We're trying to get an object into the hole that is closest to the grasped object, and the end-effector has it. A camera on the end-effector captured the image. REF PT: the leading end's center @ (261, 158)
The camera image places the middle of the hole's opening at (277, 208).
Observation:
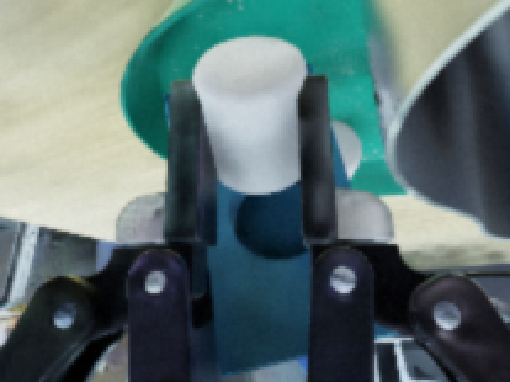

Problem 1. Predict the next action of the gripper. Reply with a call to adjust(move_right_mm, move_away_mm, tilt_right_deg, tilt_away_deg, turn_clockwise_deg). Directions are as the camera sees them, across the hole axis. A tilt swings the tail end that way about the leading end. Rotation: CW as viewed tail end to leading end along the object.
adjust(3.0, -7.7, 0, -22, 0)
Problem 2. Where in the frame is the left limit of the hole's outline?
(228, 214)
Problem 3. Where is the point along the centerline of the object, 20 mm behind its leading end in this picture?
(253, 103)
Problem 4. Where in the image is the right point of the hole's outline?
(327, 202)
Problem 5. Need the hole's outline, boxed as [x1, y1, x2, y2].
[228, 161, 327, 259]
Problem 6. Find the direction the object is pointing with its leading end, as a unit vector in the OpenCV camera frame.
[0.10, 0.76, 0.64]
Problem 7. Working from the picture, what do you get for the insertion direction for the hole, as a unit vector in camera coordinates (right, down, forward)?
[0.06, 0.47, 0.88]
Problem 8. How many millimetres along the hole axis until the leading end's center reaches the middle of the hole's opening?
Unclear at this size: roughly 19 to 35 mm. A closer look would settle it.
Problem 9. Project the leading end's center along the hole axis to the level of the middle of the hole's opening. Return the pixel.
(265, 186)
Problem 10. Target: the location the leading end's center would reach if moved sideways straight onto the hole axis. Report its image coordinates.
(275, 183)
